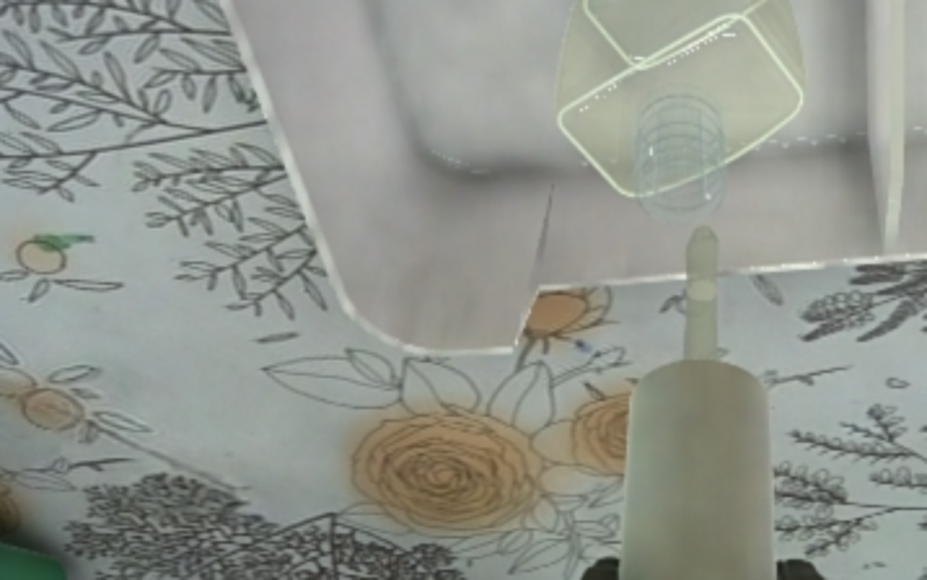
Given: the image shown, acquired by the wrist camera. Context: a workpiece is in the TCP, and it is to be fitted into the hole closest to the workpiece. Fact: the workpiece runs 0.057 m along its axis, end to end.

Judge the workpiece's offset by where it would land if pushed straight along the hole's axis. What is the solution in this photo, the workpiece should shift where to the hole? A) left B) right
A

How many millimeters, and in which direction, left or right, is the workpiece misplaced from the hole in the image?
2.7 mm, right

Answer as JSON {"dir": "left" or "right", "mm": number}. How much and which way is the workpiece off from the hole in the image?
{"dir": "right", "mm": 2.7}

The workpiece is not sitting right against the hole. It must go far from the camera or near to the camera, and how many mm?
Near to the camera, by 2.7 mm.

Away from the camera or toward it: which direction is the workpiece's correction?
Toward the camera.

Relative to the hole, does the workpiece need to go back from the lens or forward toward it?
Forward toward the lens, 2.7 mm.

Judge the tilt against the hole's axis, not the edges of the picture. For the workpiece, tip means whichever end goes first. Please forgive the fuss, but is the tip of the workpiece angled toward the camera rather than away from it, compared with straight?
Yes

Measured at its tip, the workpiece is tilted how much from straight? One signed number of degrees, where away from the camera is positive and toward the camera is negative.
-3°

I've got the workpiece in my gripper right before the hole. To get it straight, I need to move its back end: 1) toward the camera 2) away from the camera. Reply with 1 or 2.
1
